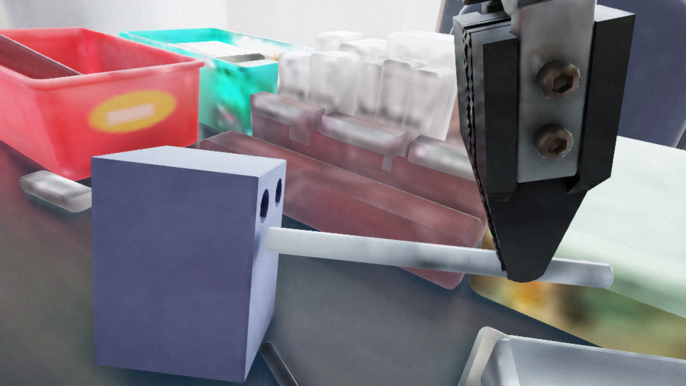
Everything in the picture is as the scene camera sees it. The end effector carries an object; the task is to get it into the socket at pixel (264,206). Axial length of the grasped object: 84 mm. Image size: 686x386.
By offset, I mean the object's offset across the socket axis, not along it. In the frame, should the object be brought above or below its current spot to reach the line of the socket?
Above
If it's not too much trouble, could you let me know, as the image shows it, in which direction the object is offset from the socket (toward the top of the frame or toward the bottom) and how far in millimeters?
Toward the bottom of the frame, 8.2 mm
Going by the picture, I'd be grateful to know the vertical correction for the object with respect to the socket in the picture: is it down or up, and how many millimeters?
Up, 8.2 mm
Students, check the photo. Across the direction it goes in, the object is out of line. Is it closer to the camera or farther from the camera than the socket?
Closer
